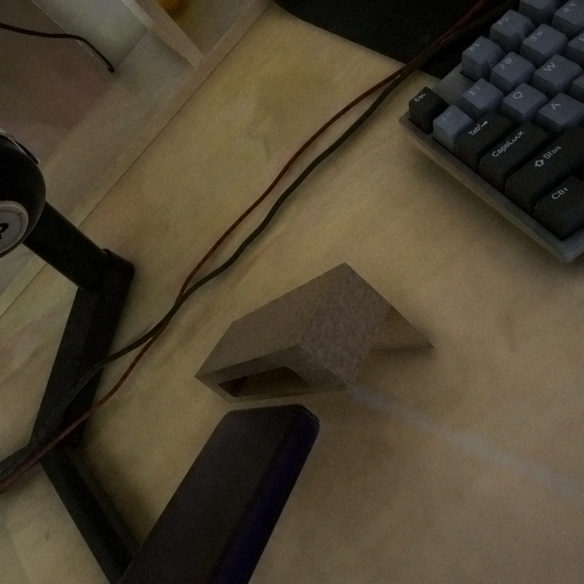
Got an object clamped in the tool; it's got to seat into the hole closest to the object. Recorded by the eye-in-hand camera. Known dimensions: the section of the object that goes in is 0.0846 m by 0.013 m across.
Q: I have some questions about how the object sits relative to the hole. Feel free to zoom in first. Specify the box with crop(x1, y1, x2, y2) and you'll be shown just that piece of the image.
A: crop(90, 234, 440, 584)
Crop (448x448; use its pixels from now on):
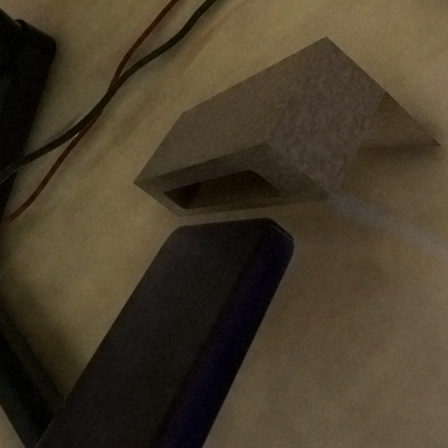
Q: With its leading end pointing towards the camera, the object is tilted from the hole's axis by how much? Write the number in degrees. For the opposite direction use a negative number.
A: -0.9
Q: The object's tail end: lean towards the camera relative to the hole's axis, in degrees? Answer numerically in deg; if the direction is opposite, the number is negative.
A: 0.9
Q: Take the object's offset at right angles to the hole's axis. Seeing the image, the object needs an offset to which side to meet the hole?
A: The left
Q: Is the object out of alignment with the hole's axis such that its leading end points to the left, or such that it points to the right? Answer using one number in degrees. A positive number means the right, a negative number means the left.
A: -0.5
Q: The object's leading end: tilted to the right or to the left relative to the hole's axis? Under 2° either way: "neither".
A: neither
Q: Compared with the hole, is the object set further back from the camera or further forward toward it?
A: Further forward
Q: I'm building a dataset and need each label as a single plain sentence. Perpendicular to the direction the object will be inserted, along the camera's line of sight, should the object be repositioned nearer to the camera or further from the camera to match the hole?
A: It should be repositioned further from the camera.
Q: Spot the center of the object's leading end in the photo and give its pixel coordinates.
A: [228, 227]
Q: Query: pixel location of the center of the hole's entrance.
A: [212, 193]
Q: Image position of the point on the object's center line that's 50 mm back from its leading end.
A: [153, 362]
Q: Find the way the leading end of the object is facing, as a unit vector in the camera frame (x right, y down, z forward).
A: [0.46, -0.73, 0.51]
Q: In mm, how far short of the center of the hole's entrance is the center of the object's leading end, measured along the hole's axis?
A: 8.8 mm
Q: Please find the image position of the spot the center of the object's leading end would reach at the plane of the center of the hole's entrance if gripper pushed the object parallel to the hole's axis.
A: [240, 207]
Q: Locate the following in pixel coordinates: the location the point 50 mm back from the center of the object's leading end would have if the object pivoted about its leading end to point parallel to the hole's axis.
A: [151, 361]
